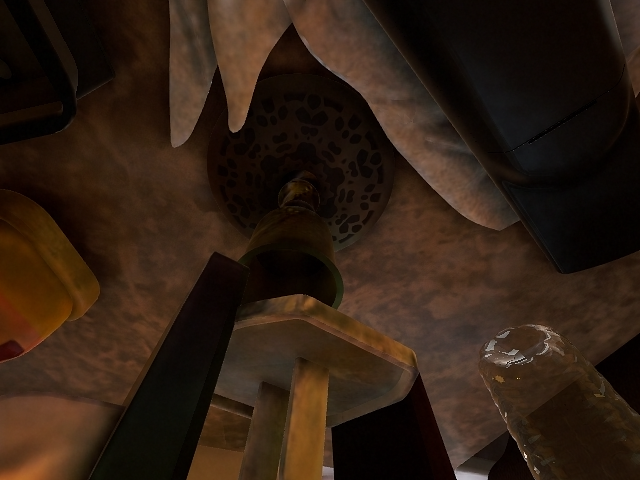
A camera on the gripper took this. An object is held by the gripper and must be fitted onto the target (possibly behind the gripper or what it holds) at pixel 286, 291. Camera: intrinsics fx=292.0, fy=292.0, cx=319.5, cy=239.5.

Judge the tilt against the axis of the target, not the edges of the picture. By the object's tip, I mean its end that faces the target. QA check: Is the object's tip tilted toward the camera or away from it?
The tip is tilted 9.7° toward the camera.

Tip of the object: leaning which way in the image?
Right

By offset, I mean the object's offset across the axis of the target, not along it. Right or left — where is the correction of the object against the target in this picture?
Left

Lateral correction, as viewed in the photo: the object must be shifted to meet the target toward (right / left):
Left

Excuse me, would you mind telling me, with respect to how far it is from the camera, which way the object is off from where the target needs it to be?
Too near the camera

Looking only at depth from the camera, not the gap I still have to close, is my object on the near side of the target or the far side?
It's on the near side.
